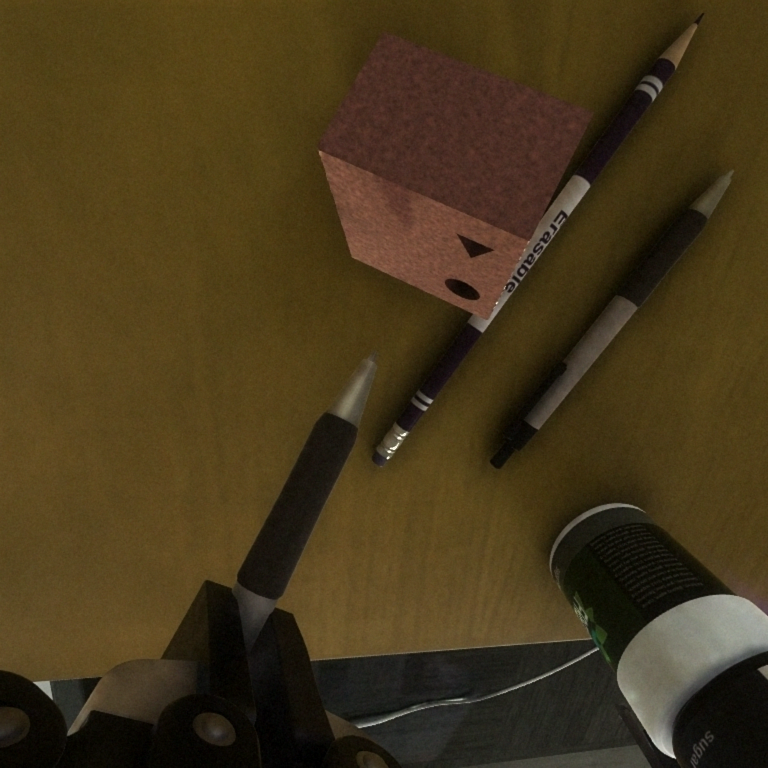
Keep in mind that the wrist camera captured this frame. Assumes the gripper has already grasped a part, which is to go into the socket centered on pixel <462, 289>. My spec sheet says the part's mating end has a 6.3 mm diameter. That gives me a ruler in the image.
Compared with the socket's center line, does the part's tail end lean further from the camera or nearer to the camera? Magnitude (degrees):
9 deg nearer
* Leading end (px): x=375, y=351
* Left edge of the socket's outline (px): x=445, y=280
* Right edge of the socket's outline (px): x=479, y=298
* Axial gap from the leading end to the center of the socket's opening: 23.4 mm
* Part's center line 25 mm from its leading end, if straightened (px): x=325, y=445
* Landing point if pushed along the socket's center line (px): x=420, y=267
